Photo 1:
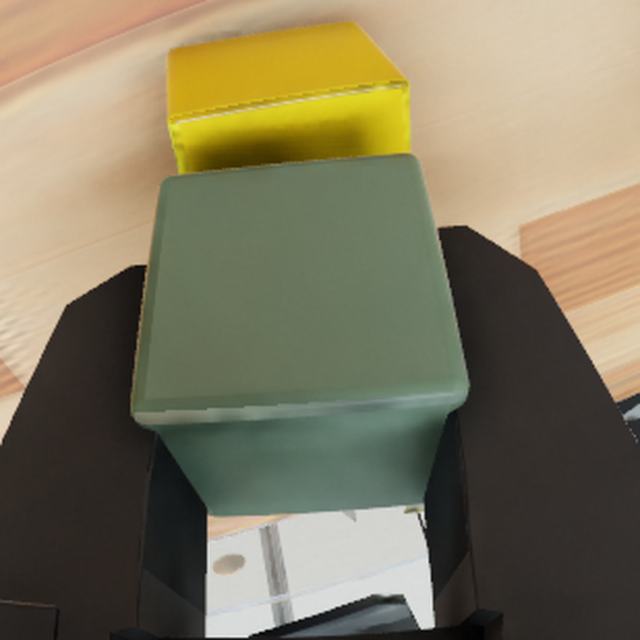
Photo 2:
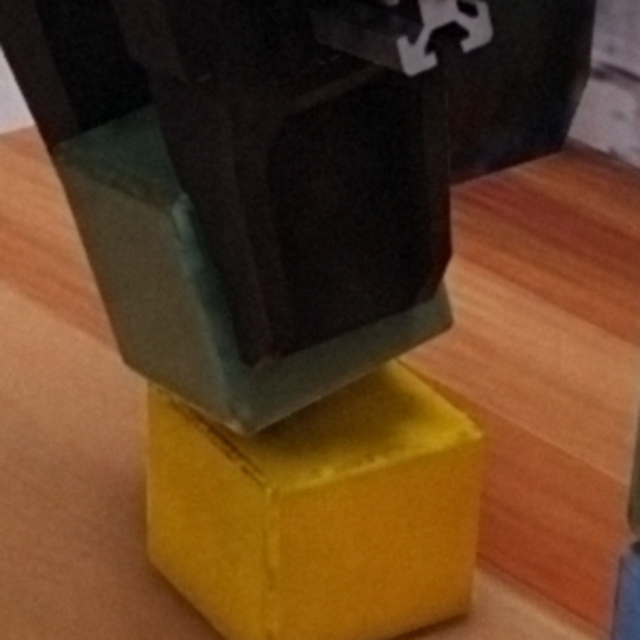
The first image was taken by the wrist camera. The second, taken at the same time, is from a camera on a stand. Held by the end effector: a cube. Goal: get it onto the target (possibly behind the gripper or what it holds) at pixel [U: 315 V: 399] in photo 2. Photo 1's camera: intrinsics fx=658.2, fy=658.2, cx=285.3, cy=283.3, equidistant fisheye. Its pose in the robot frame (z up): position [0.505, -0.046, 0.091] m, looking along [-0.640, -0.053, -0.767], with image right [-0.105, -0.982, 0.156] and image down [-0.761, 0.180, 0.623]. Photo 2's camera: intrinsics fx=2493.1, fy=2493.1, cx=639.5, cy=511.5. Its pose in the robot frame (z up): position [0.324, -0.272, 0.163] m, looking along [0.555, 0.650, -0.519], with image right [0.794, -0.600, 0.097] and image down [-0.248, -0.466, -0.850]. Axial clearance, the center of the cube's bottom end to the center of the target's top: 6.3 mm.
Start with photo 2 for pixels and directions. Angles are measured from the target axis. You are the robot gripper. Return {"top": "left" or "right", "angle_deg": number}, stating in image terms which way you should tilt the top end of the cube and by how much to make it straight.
{"top": "right", "angle_deg": 16}
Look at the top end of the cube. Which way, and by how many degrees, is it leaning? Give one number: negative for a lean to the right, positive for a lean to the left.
+16°
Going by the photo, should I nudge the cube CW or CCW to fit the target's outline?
Nudge it 2° CW.
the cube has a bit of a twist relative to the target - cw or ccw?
ccw
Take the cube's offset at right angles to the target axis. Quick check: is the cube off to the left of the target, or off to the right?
It's off to the left.
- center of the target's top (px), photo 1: [303, 199]
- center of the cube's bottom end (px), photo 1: [300, 245]
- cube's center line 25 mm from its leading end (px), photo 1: [308, 434]
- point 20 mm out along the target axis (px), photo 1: [337, 299]
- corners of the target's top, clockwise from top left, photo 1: [164, 116], [414, 77], [413, 267], [208, 305]
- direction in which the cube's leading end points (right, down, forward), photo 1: [-0.02, -0.80, 0.60]
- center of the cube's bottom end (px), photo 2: [290, 350]
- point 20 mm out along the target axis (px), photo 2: [321, 244]
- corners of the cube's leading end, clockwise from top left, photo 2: [121, 371], [330, 268], [463, 329], [245, 443]
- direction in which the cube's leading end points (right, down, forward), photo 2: [0.18, 0.83, 0.52]
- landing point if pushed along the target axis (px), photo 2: [289, 398]
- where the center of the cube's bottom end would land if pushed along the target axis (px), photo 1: [292, 218]
